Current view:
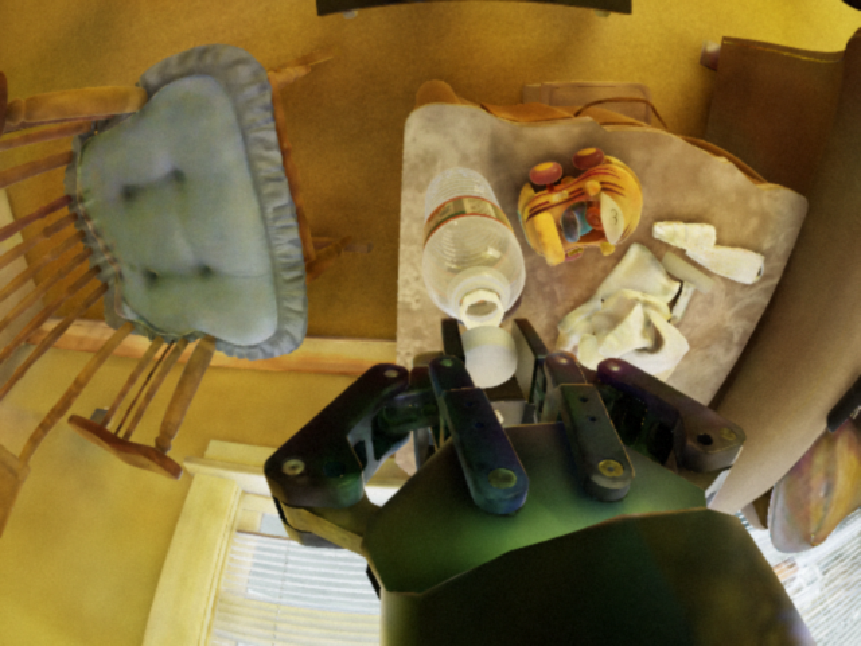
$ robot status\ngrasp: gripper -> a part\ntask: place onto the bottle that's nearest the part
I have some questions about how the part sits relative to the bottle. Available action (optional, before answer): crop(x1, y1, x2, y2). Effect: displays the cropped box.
crop(370, 240, 540, 410)
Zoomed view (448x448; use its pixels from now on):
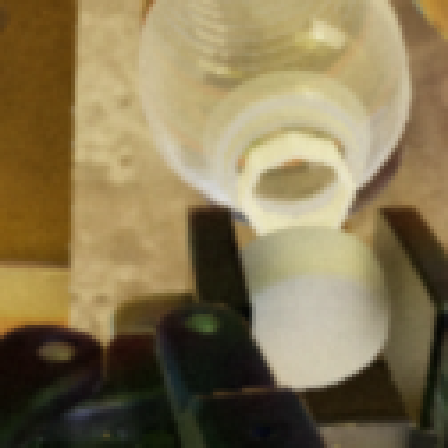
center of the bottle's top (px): (298, 199)
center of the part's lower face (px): (300, 291)
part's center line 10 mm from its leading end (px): (308, 330)
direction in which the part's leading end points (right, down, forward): [-0.02, -0.58, 0.82]
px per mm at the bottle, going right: 5.1
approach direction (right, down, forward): [-0.01, -0.60, 0.80]
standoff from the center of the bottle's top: 33 mm
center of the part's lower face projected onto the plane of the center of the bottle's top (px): (281, 179)
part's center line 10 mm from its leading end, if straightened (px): (307, 331)

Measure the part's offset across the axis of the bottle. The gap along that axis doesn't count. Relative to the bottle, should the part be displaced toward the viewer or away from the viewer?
Away from the viewer

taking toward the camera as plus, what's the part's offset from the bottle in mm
+6 mm
